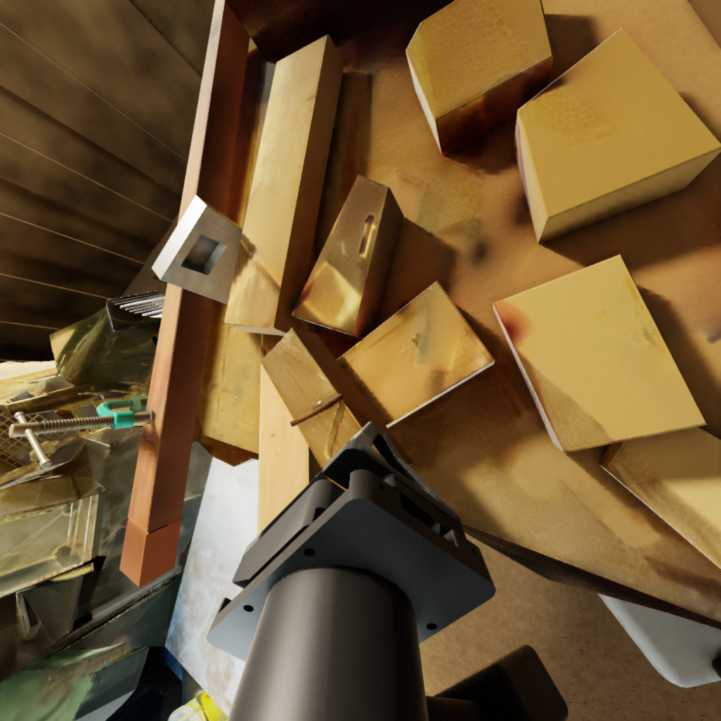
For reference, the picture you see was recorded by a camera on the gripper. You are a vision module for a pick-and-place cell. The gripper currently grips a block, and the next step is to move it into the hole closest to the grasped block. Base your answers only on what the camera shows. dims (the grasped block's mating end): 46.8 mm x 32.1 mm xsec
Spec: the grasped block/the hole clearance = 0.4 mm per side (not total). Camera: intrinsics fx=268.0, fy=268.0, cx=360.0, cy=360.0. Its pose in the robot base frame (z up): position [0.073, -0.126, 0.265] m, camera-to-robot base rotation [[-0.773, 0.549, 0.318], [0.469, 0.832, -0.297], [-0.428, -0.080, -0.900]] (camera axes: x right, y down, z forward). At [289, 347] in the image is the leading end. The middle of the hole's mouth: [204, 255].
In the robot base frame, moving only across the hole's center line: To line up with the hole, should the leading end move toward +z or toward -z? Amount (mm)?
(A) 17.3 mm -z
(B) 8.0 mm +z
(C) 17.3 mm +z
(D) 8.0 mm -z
D
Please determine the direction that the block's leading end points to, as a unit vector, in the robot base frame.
[0.16, -0.98, -0.09]
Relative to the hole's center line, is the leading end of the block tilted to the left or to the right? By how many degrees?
right, 8°
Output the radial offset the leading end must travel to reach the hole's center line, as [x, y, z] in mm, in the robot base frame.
[6.0, 1.7, -8.0]
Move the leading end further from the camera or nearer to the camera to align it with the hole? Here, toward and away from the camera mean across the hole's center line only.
further
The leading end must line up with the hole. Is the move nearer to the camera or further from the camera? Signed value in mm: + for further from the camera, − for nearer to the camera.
+9.9
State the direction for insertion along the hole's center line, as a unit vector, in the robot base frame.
[0.28, -0.96, 0.00]
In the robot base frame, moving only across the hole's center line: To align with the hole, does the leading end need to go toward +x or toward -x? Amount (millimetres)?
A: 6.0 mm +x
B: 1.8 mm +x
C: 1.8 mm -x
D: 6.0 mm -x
A
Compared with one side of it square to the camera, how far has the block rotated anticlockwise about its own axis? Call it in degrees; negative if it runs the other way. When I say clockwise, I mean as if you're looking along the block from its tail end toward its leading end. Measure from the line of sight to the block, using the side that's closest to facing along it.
+27
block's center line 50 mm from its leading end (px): [315, 389]
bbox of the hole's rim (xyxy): [180, 234, 227, 275]
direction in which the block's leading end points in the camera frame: [-0.55, -0.72, 0.42]
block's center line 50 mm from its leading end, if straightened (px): [323, 384]
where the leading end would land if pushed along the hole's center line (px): [200, 248]
